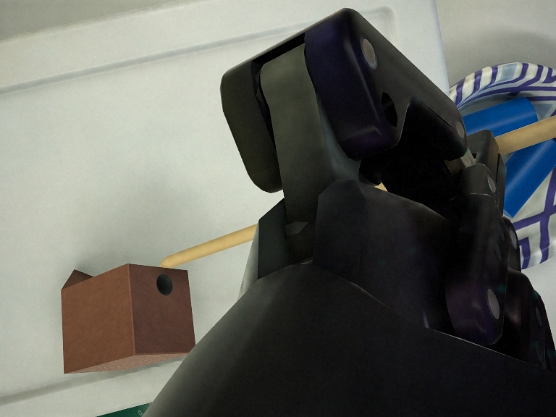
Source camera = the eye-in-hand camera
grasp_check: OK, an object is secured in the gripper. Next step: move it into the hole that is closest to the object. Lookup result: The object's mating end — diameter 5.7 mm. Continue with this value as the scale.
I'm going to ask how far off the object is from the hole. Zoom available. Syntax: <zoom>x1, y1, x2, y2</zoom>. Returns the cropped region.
<zoom>110, 200, 210, 300</zoom>
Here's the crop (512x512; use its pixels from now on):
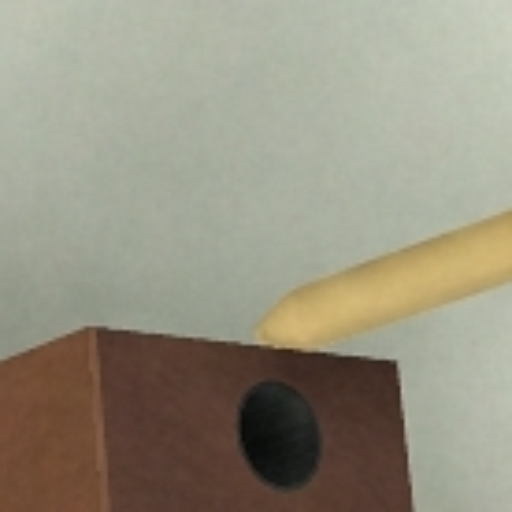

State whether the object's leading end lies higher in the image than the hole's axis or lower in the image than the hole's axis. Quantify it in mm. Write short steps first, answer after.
Leading end at (262, 333), hole at (279, 435)
Gap along the axis ≈ 5.8 mm
Pushed straight in, it lands at (217, 350)
Its miss has a component of 101.4 px up in the image
Scale that way ≈ 11.47 px/mm
Offset = 101.4 / 11.47 = 8.8 mm
Answer: Higher, 8.8 mm

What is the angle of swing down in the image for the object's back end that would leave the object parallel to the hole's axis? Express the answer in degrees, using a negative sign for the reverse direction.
-1

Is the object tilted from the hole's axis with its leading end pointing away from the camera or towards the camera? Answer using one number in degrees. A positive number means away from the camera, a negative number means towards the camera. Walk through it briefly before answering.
If it were straight, the object would be seen about 45° from end-on
It's seen about 48° from end-on
Its back end leans 48 - 45 = 3° away from the camera, so its leading end points towards the camera
Answer: -3

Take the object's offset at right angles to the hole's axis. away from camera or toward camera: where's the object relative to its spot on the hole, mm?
toward camera, 3.6 mm

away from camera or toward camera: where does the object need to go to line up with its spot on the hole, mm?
away from camera, 3.6 mm

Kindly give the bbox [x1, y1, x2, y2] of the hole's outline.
[239, 385, 318, 486]

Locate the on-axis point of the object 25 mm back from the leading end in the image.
(482, 256)

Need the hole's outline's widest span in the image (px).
103 px

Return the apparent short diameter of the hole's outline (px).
75 px

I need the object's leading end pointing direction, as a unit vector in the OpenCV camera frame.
[-0.82, 0.30, 0.50]

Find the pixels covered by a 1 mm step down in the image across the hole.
11.4

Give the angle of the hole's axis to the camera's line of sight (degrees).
45°
